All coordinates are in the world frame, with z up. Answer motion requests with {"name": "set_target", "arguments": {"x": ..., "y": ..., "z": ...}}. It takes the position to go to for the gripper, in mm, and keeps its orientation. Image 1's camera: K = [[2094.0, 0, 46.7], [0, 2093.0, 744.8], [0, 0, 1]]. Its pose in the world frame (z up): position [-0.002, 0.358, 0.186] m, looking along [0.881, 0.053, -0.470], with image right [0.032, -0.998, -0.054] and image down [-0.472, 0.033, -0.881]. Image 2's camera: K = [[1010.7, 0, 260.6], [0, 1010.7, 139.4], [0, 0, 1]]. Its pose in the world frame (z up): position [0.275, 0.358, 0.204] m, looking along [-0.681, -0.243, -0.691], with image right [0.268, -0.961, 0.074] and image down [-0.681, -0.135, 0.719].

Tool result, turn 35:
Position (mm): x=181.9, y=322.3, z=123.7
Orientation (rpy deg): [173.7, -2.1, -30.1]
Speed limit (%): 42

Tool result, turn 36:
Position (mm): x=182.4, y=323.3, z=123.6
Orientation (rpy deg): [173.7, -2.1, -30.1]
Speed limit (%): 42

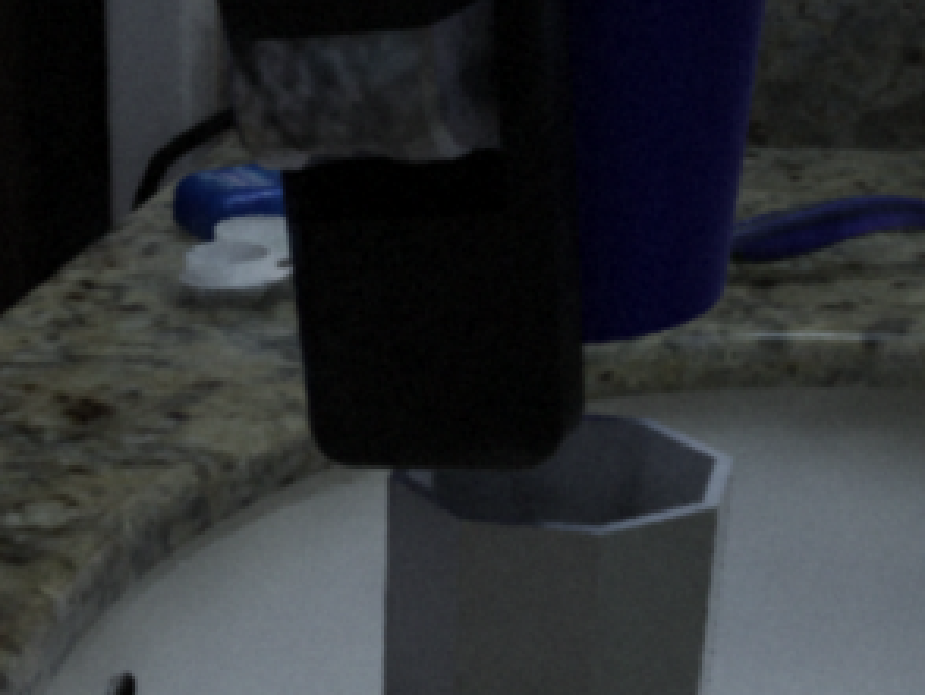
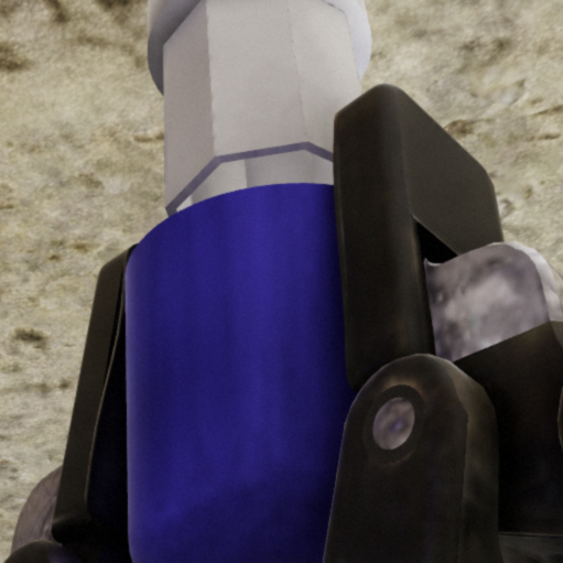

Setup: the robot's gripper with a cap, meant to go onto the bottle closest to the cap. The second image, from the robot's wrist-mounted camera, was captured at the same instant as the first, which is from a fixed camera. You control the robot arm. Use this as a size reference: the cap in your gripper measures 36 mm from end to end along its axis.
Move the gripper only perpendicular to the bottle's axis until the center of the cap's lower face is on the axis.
{"name": "set_target", "arguments": {"x": 174.2, "y": 319.6, "z": 123.6}}
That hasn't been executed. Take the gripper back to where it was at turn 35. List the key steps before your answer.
Now at x=182.4, y=323.3, z=123.6
Move by x=-0.5, y=-1.0, z=0.1
x: 182.4 - 0.5 = 181.9
y: 323.3 - 1.0 = 322.3
z: 123.6 + 0.1 = 123.7
Answer: {"name": "set_target", "arguments": {"x": 181.9, "y": 322.3, "z": 123.7}}
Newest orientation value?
[173.7, -2.1, -30.1]
